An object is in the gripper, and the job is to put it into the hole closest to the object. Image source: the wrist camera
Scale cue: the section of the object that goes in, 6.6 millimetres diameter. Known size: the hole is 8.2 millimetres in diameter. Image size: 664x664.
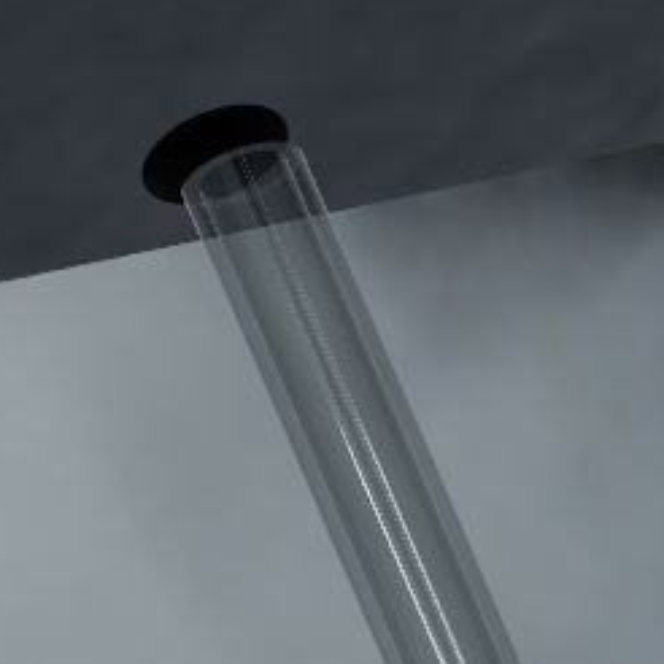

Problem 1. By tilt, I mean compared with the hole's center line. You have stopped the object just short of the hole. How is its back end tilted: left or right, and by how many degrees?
Left, 3.8°
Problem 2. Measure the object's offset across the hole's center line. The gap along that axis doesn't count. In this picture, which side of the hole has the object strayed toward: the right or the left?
It has strayed toward the right.
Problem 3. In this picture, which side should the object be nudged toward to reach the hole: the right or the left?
It should be nudged toward the left.
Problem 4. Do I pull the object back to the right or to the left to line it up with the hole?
left
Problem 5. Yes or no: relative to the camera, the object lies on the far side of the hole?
No
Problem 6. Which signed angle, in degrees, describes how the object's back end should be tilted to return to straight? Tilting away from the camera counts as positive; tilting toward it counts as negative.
-7.8°
